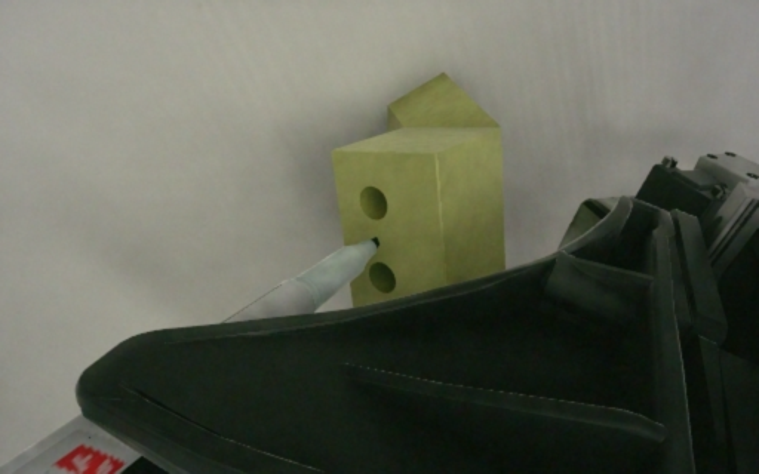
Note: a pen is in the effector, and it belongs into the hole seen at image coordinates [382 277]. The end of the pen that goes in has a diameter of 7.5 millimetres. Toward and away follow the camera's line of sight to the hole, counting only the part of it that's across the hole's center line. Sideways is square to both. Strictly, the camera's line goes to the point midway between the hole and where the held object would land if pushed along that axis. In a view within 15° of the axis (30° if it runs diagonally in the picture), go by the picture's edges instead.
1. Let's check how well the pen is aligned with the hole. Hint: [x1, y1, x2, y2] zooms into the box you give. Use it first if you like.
[260, 160, 470, 370]
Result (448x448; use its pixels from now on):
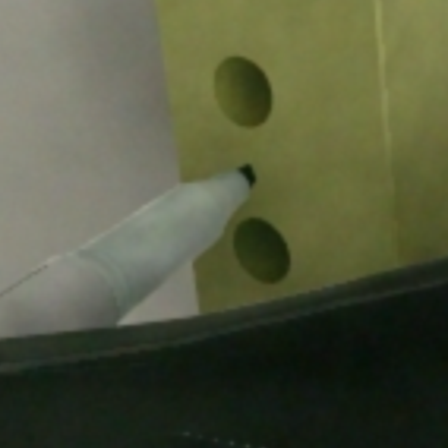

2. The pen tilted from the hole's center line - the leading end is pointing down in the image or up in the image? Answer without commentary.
up

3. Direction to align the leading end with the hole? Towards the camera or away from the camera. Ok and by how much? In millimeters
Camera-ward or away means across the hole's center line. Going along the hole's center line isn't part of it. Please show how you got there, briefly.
Leading end at (251, 173), hole at (261, 251)
Gap along the axis ≈ 2.0 mm
Pushed straight in, it lands at (261, 167)
Its miss has a component of 43.1 px towards the camera
Scale that way ≈ 5.61 px/mm
Offset = 43.1 / 5.61 = 7.7 mm
Answer: 7.7 mm away

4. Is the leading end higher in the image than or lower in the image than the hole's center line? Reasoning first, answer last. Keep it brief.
Leading end at (251, 173), hole at (261, 251)
Gap along the axis ≈ 2.0 mm
Pushed straight in, it lands at (261, 167)
Its miss has a component of 70.9 px up in the image
Scale that way ≈ 7.79 px/mm
Offset = 70.9 / 7.79 = 9.1 mm
Answer: higher

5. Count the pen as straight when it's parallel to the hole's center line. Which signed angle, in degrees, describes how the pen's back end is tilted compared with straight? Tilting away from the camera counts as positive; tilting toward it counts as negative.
-3°
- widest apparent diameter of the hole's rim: 71 px
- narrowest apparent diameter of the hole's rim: 50 px
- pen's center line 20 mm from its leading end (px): (157, 241)
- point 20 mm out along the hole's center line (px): (160, 317)
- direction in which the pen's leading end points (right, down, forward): [0.52, -0.37, 0.77]
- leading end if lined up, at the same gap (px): (252, 256)
